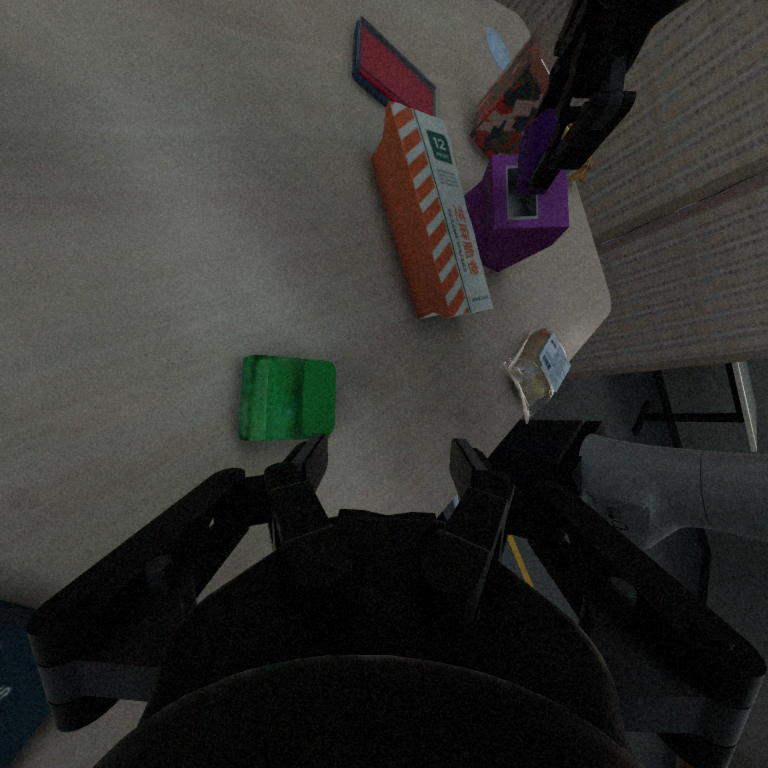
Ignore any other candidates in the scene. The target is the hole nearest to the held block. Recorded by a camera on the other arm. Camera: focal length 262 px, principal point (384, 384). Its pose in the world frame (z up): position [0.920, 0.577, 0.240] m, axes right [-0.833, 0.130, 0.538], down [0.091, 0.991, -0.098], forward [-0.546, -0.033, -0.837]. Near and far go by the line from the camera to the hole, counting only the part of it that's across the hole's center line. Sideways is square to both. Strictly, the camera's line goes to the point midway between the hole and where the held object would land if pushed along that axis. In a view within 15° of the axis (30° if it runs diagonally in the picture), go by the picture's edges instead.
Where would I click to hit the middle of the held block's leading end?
(531, 169)
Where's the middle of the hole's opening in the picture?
(522, 191)
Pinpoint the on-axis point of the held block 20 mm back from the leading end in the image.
(540, 152)
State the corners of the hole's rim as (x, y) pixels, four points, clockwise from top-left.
(507, 168), (534, 167), (536, 215), (509, 216)
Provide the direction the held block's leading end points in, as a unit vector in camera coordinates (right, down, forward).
[0.08, 0.09, 0.99]
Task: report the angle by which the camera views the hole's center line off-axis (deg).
44.4
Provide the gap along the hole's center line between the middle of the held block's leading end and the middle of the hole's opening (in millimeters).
34
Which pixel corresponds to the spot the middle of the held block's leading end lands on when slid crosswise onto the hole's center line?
(536, 167)
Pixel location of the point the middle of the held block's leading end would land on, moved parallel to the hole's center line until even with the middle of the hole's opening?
(518, 193)
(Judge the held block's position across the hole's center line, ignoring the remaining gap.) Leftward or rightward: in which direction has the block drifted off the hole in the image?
Leftward
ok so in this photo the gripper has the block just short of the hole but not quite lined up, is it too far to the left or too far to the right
too far to the left
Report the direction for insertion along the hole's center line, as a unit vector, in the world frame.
[-0.58, 0.06, -0.81]
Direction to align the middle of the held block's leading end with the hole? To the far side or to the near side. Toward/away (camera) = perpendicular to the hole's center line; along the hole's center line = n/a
far side
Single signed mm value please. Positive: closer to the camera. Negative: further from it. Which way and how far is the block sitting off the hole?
4
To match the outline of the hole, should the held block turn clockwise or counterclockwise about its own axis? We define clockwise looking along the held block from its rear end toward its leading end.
counterclockwise
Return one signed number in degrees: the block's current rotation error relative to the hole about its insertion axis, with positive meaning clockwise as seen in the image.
5.3
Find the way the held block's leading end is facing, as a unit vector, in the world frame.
[-0.60, 0.07, -0.79]
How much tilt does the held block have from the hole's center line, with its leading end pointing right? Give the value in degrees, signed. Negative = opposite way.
1.7
